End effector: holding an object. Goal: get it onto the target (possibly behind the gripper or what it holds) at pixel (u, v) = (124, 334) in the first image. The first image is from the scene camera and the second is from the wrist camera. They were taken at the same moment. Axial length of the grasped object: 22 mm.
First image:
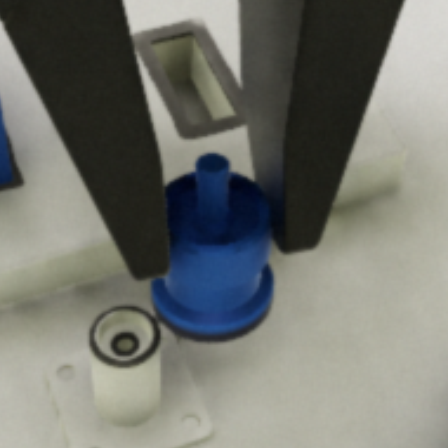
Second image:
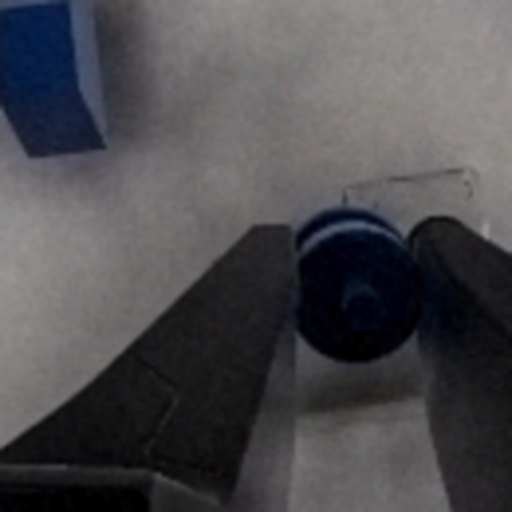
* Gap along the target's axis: 2 mm

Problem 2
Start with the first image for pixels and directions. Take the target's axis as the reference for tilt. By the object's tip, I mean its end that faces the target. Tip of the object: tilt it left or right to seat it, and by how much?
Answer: Left by 2°

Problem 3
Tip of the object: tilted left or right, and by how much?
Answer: Right by 2°
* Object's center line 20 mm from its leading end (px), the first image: (212, 177)

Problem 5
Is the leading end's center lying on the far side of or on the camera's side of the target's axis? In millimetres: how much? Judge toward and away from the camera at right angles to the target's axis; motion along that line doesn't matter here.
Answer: Far side, 4 mm

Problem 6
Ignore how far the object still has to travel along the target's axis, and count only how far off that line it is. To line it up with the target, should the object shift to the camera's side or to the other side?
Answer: the camera's side
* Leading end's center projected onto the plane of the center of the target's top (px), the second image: (344, 269)
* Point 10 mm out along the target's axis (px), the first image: (122, 285)
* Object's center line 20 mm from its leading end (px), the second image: (362, 308)
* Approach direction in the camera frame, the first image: [-0.08, 0.68, 0.73]
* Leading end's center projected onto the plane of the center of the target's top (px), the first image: (212, 303)

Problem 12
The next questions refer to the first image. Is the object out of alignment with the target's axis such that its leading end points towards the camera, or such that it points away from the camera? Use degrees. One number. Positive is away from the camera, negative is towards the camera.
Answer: -6

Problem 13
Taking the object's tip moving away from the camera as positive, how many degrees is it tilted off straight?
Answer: -6°
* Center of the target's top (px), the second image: (441, 252)
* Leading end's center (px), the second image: (345, 270)
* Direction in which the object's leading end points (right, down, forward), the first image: [-0.04, 0.75, 0.66]
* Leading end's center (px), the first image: (212, 296)
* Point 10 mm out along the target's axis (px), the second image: (456, 257)

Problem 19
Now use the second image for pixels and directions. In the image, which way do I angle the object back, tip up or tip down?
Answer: Tip down

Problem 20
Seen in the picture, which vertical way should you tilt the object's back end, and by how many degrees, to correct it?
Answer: Up, 6°

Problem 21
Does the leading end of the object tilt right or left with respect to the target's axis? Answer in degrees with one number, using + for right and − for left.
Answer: 0

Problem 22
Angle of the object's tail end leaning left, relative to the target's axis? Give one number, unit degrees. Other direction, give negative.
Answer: 0
